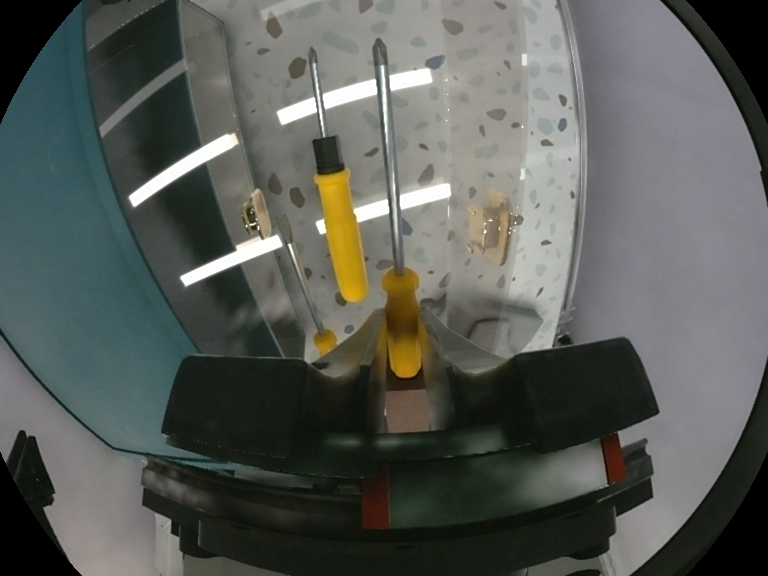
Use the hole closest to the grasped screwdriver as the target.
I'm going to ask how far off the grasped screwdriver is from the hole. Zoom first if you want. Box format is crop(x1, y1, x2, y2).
crop(350, 300, 480, 430)
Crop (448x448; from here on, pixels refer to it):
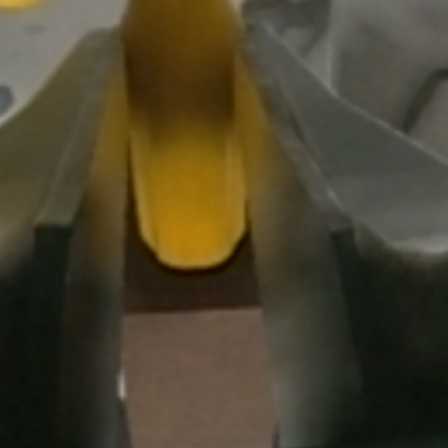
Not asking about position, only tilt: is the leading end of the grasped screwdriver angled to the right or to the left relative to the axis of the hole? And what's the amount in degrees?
right, 1 deg
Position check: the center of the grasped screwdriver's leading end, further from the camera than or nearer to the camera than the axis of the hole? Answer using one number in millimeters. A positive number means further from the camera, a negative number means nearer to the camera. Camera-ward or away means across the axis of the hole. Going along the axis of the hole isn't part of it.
-2.8
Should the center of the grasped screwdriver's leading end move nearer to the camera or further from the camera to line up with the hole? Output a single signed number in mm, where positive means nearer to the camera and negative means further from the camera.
-2.8
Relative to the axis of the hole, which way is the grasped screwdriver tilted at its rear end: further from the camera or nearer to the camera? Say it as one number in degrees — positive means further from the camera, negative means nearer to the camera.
0
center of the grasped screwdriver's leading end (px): (193, 232)
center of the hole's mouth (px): (194, 236)
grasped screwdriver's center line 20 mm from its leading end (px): (188, 157)
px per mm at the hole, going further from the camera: 4.4
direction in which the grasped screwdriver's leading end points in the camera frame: [0.09, 0.80, 0.60]
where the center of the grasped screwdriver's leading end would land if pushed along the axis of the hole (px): (193, 249)
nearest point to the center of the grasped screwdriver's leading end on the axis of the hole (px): (194, 220)
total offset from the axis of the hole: 2.8 mm
